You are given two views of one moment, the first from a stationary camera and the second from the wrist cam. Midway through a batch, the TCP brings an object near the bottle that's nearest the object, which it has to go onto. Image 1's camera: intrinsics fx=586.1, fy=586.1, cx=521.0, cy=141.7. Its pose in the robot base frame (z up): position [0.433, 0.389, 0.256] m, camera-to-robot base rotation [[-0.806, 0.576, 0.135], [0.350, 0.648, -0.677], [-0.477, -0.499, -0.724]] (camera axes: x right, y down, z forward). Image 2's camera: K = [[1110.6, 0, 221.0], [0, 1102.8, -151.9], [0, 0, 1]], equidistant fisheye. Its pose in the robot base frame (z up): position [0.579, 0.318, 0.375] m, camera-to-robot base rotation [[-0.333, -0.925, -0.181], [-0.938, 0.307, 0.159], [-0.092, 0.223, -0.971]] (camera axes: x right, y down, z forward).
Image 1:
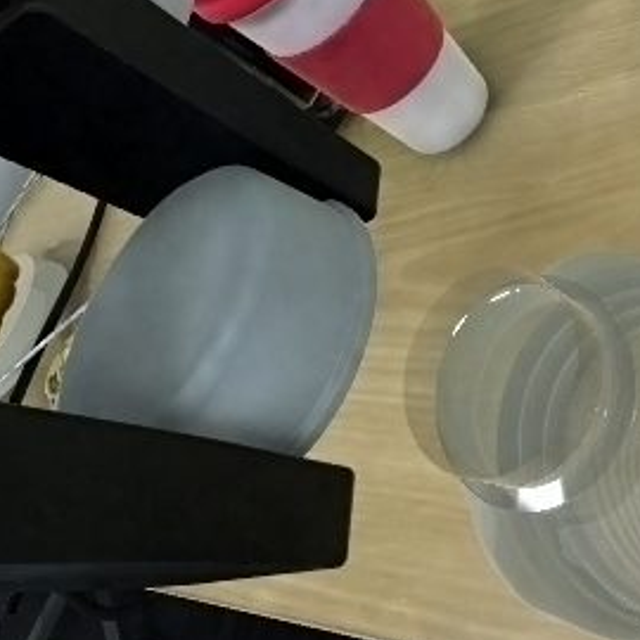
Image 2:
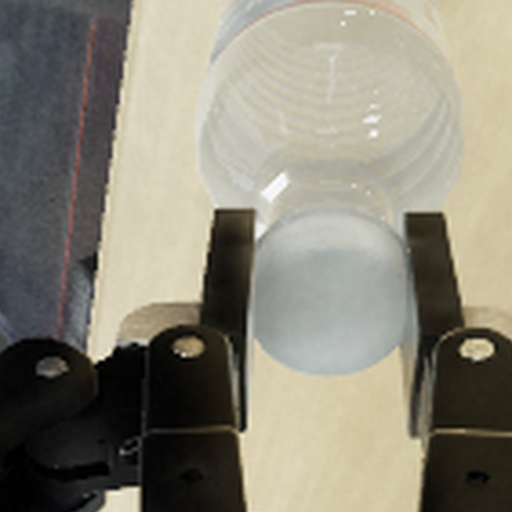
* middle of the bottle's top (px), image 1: (513, 376)
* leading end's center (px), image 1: (270, 333)
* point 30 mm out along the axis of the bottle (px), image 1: (361, 311)
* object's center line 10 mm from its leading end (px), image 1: (178, 304)
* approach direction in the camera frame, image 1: [0.48, 0.50, 0.72]
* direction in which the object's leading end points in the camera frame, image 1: [0.53, 0.49, 0.69]
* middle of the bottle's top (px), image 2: (328, 233)
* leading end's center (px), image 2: (329, 277)
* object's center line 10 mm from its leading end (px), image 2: (329, 308)
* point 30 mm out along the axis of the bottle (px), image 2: (327, 322)
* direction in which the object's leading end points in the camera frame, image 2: [0.08, -0.16, 0.98]
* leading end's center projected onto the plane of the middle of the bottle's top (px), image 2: (330, 188)
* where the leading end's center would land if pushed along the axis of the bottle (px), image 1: (445, 391)
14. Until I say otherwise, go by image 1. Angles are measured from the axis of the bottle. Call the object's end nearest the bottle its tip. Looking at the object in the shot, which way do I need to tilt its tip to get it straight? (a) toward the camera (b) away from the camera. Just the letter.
b
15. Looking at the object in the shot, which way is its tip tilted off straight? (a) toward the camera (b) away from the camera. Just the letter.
a
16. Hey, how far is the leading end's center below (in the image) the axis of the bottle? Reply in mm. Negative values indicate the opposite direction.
5
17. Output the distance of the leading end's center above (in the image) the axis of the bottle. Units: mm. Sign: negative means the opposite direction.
-5
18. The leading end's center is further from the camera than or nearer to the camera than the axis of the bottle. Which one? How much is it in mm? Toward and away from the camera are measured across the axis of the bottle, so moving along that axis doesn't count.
10 mm further
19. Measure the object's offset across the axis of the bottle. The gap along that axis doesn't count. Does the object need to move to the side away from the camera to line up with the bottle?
No
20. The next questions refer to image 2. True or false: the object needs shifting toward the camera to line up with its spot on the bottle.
False
